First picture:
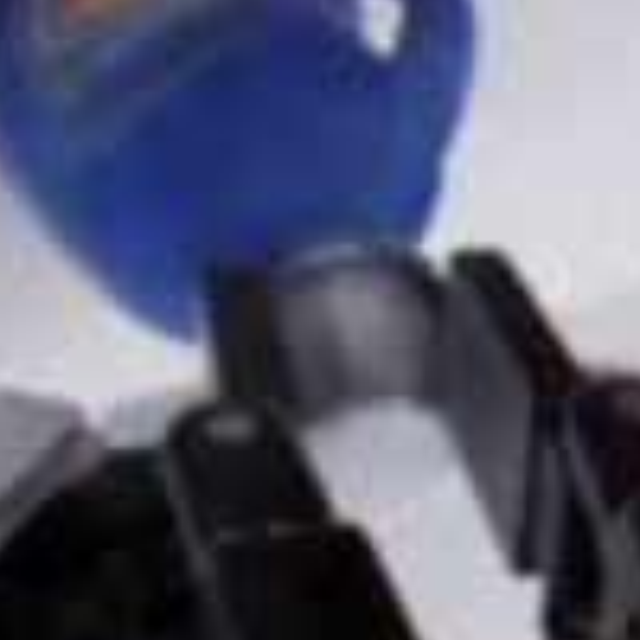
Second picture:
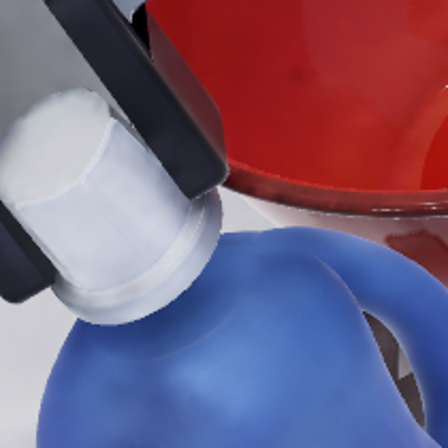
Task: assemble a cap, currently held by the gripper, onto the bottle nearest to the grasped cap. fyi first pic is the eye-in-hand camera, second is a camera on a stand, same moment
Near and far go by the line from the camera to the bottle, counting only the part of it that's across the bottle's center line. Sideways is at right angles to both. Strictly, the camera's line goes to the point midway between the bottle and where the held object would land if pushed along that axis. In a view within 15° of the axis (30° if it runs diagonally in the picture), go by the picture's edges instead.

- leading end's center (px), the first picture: (341, 312)
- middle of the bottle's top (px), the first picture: (305, 250)
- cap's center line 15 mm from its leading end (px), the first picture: (358, 400)
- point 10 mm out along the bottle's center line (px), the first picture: (334, 291)
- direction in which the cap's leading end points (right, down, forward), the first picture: [0.01, -0.61, 0.79]
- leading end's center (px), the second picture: (142, 246)
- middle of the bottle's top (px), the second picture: (164, 301)
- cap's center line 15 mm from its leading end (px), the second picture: (83, 183)
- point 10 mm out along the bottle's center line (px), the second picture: (139, 246)
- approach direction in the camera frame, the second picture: [0.32, 0.76, 0.57]
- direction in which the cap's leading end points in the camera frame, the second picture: [0.49, 0.57, 0.66]
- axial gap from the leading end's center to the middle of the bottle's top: 11.4 mm
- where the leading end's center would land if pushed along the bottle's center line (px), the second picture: (170, 309)
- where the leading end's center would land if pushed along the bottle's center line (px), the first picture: (308, 265)
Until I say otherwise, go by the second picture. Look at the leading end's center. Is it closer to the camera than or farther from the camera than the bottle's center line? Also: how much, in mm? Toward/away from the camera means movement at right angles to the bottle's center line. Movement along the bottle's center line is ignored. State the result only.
2.3 mm closer
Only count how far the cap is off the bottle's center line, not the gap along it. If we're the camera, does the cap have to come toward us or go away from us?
away from us
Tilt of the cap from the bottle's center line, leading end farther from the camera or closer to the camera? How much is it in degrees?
7° farther
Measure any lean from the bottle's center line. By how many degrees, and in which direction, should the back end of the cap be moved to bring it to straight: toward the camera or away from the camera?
7°, away from the camera
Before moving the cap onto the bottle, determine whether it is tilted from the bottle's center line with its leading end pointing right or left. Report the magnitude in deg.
14° right
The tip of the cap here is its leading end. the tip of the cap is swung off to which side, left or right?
right
